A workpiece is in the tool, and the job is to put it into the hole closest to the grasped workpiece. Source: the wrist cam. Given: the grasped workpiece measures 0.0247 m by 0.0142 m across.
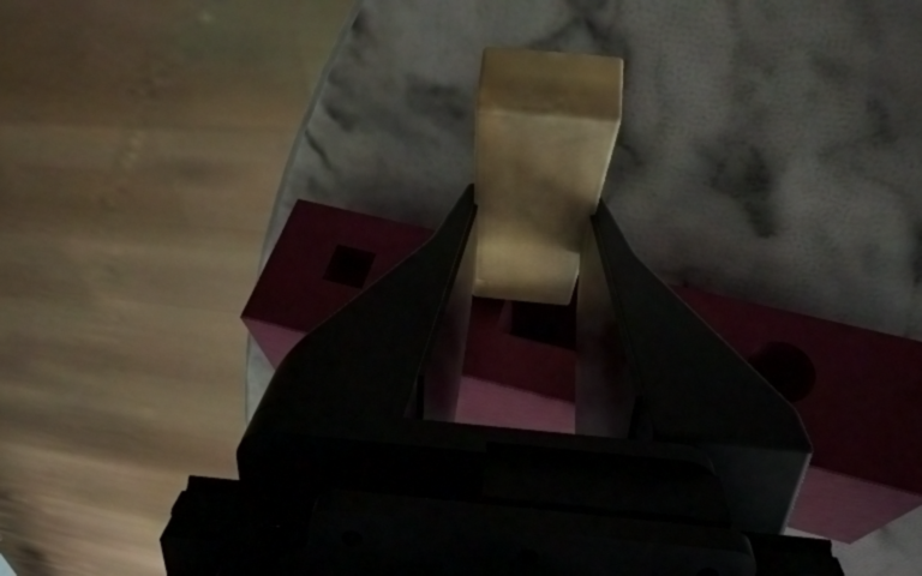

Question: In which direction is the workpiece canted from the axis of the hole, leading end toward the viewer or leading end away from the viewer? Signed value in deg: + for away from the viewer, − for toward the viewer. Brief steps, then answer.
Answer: If it were straight, the workpiece would be seen about 30° from end-on
It's seen about 27° from end-on
Its tail end leans 30 - 27 = 3° toward the viewer, so its leading end points away from the viewer
So: 3
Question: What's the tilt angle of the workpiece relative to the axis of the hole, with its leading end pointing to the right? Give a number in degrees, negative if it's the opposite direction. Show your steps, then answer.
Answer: Leading end at (523, 277)
50 mm back along its center line: (538, 166)
If it were straight, that would be at (526, 153)
The difference has a component of 13.3 px to the right
At about 5.0 px/mm, that's 13.3 / 5.0 = 2.7 mm
Its tail end leans asin(2.7 / 50) = 3° that way, so its leading end points to the left
So: -3
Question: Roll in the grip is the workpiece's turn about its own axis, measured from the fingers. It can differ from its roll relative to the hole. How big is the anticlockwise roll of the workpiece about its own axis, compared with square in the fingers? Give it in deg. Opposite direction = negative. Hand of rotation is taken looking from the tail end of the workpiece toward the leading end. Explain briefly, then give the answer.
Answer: Across its leading end, its midline runs from (475, 272) to (571, 282)
Square in the fingers, that would run from (475, 273) to (571, 281)
So it's rolled about 1° clockwise
So: -1
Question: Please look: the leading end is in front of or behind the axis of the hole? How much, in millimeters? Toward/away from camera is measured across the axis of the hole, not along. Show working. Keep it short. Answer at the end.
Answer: Leading end at (523, 277), hole at (554, 316)
Gap along the axis ≈ 5.1 mm
Pushed straight in, it lands at (522, 286)
Its miss has a component of 27.1 px away from the viewer
Scale that way ≈ 3.4 px/mm
Offset = 27.1 / 3.4 = 8.0 mm
So: 8.0 mm behind
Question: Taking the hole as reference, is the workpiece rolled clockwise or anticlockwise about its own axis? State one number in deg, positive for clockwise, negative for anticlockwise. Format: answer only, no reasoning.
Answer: -10
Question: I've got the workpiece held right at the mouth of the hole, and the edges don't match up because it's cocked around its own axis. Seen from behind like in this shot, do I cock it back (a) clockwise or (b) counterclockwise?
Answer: a
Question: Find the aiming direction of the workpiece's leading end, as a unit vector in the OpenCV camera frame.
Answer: [0.01, 0.43, 0.90]
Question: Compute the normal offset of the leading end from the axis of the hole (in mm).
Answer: 11.7
